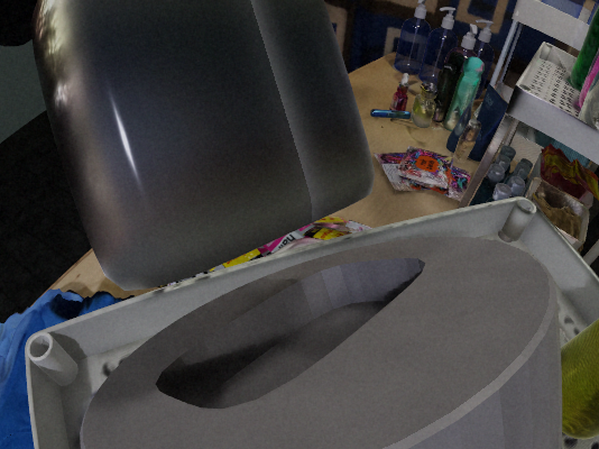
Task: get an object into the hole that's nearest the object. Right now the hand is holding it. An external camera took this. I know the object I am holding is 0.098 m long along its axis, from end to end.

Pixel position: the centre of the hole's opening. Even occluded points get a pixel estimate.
(298, 314)
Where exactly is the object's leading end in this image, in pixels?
(254, 236)
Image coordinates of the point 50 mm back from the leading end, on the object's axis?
(187, 24)
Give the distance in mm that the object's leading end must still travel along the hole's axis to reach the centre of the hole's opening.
18.2 mm
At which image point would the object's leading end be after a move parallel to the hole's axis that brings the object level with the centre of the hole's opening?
(282, 312)
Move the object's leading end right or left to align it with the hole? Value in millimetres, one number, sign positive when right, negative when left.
3.2
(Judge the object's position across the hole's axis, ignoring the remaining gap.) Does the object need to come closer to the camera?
Yes.
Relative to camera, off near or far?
Far
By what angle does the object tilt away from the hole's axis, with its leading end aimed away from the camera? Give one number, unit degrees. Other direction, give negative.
0
